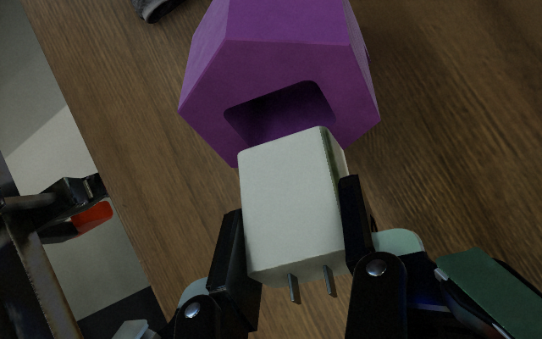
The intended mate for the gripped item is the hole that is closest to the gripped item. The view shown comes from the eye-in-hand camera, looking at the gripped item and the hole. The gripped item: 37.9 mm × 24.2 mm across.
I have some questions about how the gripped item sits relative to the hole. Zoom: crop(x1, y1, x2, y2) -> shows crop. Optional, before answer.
crop(160, 20, 470, 330)
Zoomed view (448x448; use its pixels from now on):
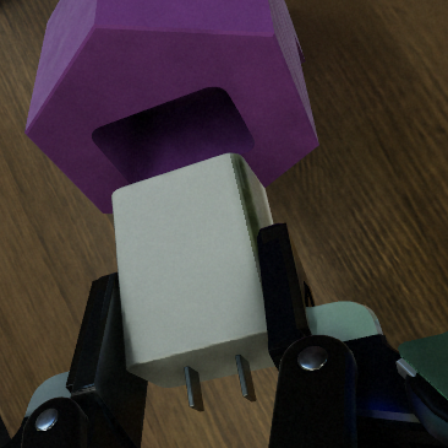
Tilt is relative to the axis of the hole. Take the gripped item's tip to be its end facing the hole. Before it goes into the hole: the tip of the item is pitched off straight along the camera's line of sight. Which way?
Toward the lens
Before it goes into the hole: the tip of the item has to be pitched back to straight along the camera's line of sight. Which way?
Away from the lens
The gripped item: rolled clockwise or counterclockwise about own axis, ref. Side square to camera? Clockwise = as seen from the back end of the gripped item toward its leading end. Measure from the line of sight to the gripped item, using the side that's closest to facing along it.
counterclockwise
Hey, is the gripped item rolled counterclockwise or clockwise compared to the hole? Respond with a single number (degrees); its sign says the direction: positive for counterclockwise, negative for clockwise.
-1
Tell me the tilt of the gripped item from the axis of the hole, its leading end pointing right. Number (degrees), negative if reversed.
-6
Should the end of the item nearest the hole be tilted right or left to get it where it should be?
right
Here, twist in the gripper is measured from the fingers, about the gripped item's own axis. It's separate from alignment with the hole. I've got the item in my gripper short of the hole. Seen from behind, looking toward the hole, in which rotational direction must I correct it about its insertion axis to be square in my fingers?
Clockwise
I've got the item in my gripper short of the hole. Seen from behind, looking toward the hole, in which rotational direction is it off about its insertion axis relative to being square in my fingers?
Counter-clockwise
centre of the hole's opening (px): (173, 140)
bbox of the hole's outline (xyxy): [85, 79, 258, 189]
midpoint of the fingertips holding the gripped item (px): (204, 276)
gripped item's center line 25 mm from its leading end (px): (201, 272)
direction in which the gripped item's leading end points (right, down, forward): [-0.10, -0.83, 0.55]
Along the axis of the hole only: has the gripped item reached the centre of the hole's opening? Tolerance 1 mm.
no
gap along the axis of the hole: 20 mm
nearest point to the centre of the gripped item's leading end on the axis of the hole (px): (174, 193)
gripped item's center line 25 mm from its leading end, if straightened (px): (191, 270)
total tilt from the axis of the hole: 6°
